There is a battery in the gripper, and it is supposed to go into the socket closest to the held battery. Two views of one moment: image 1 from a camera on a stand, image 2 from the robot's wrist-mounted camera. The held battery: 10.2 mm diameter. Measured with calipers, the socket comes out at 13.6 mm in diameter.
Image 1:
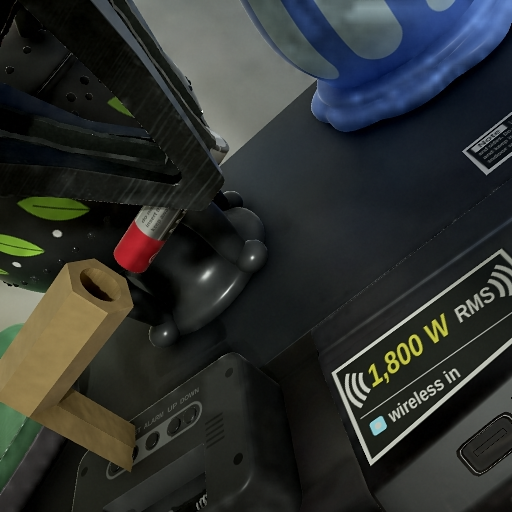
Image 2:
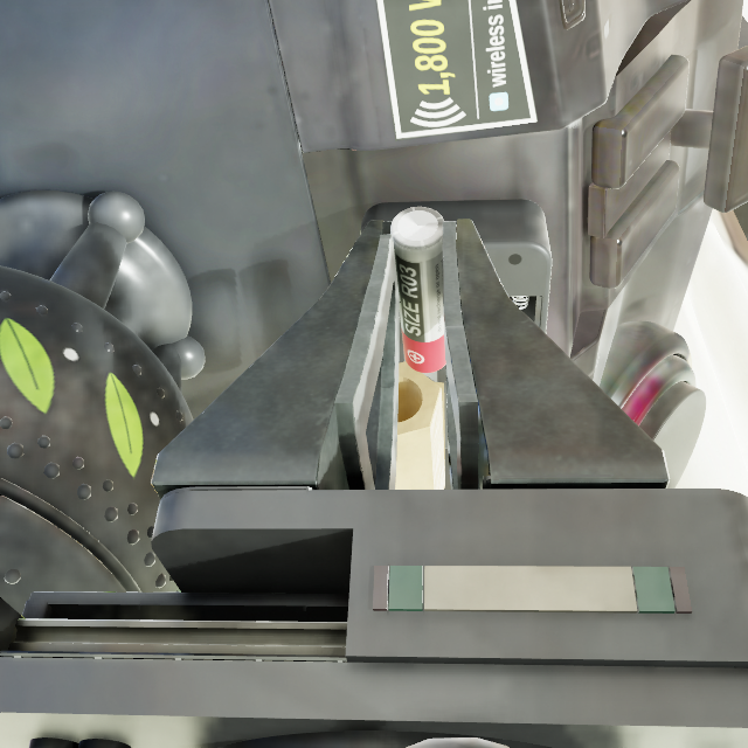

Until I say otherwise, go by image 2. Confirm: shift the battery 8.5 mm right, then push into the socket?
Not yet. That move goes the wrong way. Swing the battery's tail end 2° farther from the camera, pivoting on its leading end. Move the battery 8.5 mm left. Then push it straight in.
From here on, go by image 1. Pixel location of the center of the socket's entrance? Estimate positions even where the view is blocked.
[100, 284]
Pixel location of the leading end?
[127, 264]
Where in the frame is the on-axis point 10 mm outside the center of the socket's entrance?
[117, 261]
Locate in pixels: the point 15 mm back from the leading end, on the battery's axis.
[154, 224]
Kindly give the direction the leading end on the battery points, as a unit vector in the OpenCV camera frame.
[-0.57, 0.71, 0.41]
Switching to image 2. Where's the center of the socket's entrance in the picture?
[394, 399]
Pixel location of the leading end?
[427, 358]
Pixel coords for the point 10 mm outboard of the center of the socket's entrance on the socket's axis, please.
[391, 375]
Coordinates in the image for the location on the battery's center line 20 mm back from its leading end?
[423, 305]
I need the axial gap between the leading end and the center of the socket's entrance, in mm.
16.3
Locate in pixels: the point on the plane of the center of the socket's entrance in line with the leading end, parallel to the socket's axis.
[429, 397]
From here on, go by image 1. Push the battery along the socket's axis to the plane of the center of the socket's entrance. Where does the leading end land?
[98, 302]
